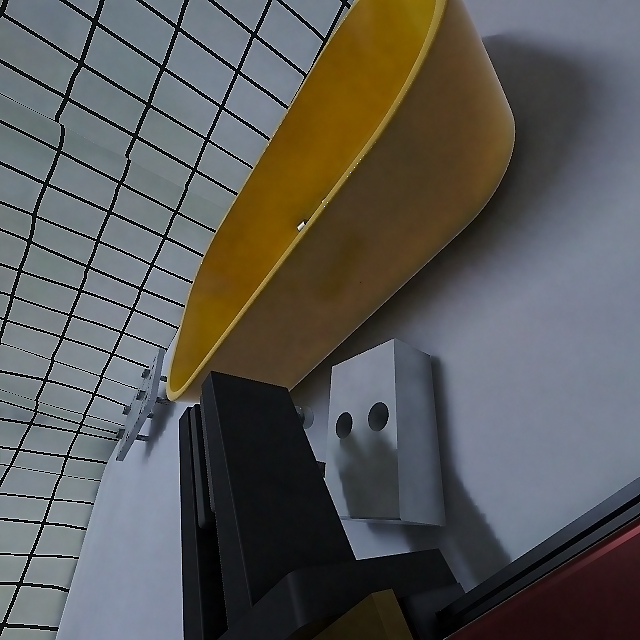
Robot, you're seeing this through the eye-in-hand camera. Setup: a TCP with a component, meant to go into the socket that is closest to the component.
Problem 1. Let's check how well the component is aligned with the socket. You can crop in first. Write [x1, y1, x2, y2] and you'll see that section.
[280, 370, 380, 470]
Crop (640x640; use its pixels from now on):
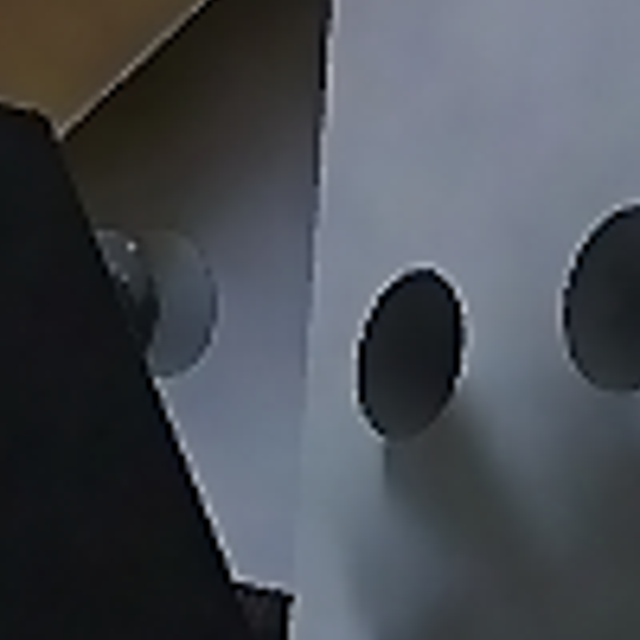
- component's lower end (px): [168, 302]
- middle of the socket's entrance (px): [408, 353]
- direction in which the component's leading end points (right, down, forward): [0.67, 0.17, 0.72]
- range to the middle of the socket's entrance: 14.4 cm
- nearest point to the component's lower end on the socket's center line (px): [207, 295]
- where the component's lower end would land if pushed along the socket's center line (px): [368, 359]

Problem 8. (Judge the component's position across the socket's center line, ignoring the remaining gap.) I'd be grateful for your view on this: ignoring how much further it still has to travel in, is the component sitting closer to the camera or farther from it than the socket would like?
farther

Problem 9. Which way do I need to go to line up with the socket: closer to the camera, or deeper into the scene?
Closer to the camera.

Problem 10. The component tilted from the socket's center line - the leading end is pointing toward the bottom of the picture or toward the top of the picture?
up

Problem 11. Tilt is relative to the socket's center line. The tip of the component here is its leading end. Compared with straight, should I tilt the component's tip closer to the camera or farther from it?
Closer to the camera.

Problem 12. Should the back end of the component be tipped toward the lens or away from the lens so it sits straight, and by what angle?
Away from the lens, 15°

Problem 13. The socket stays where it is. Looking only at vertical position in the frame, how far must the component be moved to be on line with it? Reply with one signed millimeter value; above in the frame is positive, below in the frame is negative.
+1.0 mm

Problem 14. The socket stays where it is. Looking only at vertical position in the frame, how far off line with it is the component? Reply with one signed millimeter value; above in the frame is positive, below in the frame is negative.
-1.0 mm
